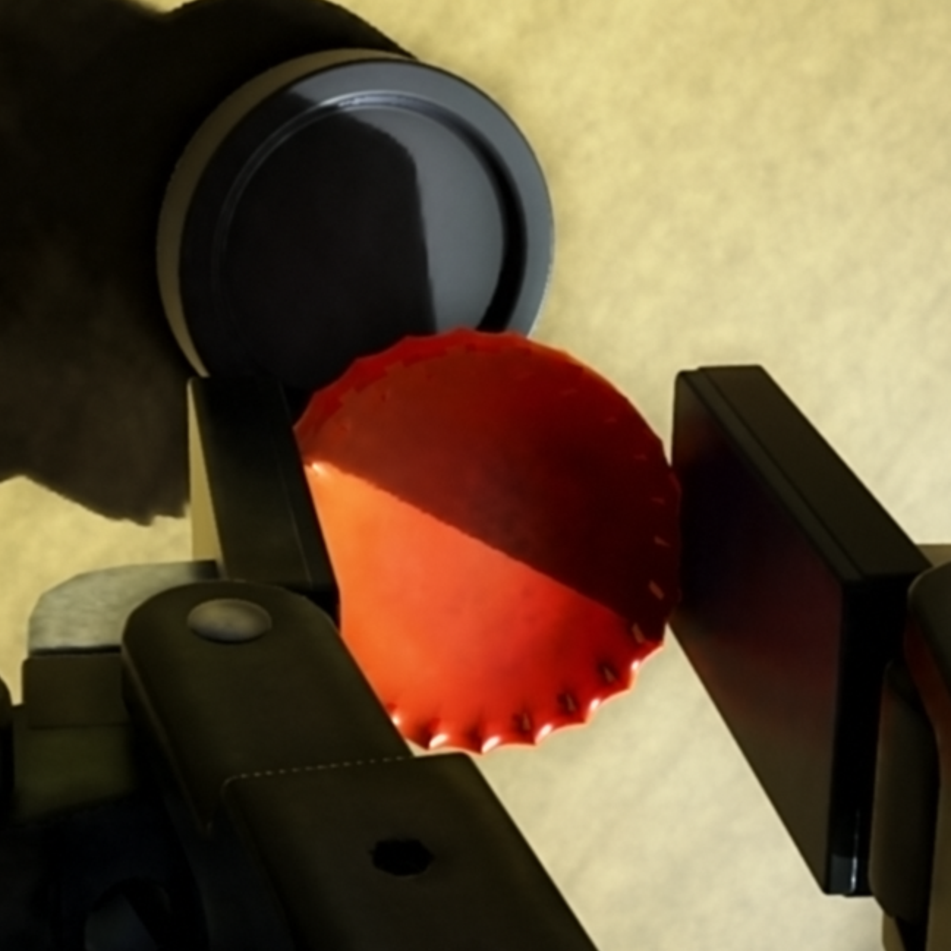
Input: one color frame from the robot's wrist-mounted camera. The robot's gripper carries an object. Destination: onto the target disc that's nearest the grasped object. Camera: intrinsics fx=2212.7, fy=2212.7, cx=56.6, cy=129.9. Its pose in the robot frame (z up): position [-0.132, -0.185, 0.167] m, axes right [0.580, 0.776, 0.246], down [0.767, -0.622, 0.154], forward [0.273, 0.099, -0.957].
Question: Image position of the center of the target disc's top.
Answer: (372, 258)

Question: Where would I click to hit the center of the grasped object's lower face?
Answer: (462, 527)

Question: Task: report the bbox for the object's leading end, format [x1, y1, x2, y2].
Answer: [256, 325, 667, 724]

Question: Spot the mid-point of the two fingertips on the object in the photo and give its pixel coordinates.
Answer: (466, 490)

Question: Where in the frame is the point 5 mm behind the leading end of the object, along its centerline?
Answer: (475, 547)

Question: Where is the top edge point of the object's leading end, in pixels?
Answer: (467, 325)

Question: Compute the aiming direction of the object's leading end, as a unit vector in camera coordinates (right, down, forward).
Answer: [-0.02, -0.13, 0.99]

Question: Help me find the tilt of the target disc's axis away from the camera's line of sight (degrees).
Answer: 26

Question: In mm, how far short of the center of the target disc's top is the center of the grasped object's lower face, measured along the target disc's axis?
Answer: 8 mm

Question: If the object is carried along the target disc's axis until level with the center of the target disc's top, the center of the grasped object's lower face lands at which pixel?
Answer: (418, 493)

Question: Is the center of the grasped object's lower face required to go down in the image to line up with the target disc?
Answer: No

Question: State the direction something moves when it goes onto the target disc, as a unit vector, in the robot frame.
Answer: [0.00, 0.00, -1.00]

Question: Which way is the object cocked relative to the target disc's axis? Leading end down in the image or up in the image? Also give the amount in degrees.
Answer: 2° down

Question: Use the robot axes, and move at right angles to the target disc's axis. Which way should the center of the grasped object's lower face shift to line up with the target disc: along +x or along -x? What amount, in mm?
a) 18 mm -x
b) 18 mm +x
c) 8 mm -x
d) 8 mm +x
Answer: a

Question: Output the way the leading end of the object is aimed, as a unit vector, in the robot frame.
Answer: [0.16, 0.17, -0.97]

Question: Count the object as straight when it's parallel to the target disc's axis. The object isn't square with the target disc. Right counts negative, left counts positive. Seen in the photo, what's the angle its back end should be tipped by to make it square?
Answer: -13°

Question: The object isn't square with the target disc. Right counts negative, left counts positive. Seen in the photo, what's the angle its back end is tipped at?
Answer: 13°

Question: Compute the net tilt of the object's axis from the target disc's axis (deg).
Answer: 13
